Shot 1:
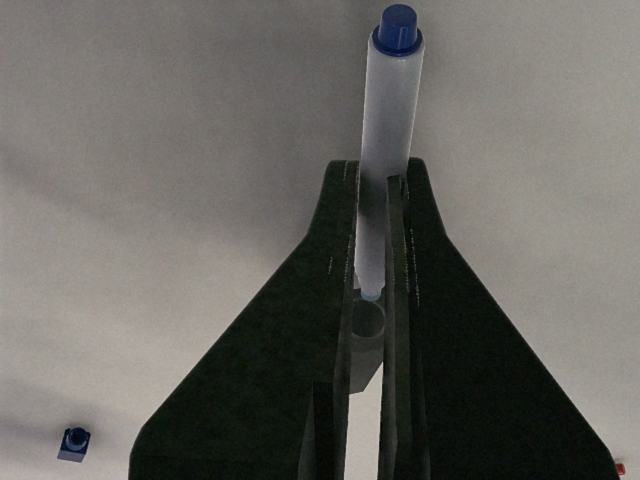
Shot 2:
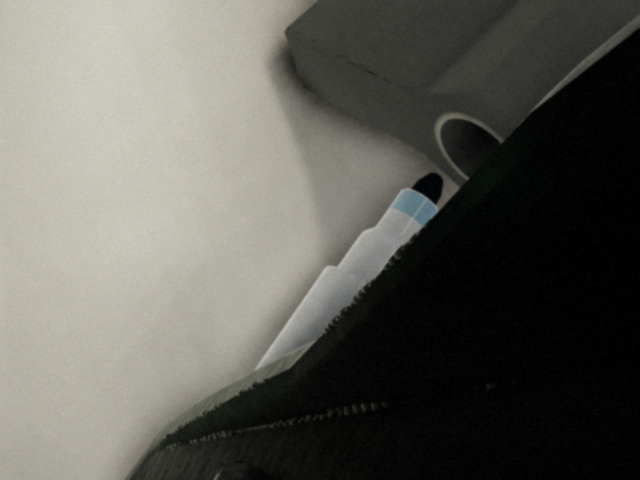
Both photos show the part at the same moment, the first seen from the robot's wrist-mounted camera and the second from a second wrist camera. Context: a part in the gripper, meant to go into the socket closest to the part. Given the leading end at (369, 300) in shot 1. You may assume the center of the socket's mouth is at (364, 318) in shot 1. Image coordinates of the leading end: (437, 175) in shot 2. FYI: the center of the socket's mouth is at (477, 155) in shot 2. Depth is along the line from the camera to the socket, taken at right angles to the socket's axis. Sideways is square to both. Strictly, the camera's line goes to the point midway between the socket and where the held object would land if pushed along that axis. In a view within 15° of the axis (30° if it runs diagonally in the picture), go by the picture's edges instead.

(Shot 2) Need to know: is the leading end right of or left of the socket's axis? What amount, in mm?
1.7 mm left
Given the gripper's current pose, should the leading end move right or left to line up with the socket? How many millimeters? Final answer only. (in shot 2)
1.7 mm right
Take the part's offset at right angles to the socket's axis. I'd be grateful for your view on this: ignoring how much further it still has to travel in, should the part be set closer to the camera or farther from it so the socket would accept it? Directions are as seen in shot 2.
closer
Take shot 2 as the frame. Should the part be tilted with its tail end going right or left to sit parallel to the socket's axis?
Left
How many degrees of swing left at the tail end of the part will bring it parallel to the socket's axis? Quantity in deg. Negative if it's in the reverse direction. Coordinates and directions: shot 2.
9
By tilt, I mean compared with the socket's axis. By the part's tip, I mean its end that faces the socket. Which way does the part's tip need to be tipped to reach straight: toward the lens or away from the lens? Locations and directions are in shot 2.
Away from the lens, by 5°.
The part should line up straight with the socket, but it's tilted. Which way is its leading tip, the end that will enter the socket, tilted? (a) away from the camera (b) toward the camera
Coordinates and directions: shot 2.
b
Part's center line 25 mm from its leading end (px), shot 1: (375, 247)
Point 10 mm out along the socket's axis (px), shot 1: (373, 301)
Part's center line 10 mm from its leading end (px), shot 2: (390, 245)
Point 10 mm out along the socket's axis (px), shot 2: (420, 215)
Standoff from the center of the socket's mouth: 3.6 mm
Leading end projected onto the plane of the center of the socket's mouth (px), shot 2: (457, 155)
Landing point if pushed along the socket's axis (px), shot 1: (366, 306)
